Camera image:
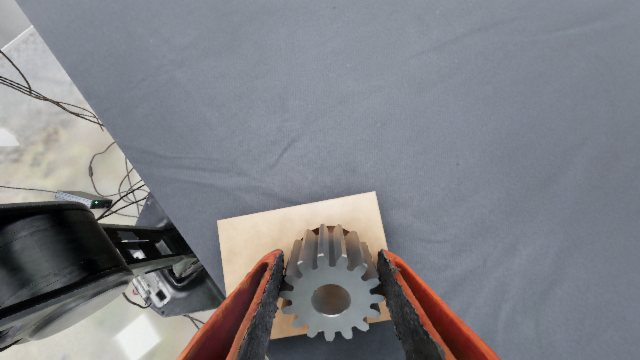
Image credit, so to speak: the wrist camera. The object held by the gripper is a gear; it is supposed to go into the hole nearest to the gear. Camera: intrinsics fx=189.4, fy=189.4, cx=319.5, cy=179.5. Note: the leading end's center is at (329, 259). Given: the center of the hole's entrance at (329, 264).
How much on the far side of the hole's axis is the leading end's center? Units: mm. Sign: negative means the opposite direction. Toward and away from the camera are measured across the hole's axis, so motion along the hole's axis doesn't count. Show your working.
Leading end at (329, 259), hole at (329, 264)
Gap along the axis ≈ 10.1 mm
Pushed straight in, it lands at (329, 254)
Its miss has a component of 10.1 px toward the camera
Scale that way ≈ 1.79 px/mm
Offset = 10.1 / 1.79 = 5.6 mm
=> -5.6

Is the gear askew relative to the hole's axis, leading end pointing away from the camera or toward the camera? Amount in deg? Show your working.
Leading end at (329, 259)
20 mm back along its center line: (330, 290)
If it were straight, that would be at (329, 274)
The difference has a component of 16.4 px away from the camera
At about 2.47 px/mm, that's 16.4 / 2.47 = 6.6 mm
Its back end leans asin(6.6 / 20) = 19° that way, so its leading end points toward the camera
=> toward, 19 degrees
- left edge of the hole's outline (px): (291, 263)
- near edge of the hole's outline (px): (329, 225)
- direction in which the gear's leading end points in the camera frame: [0.03, -0.24, 0.97]
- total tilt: 19 degrees
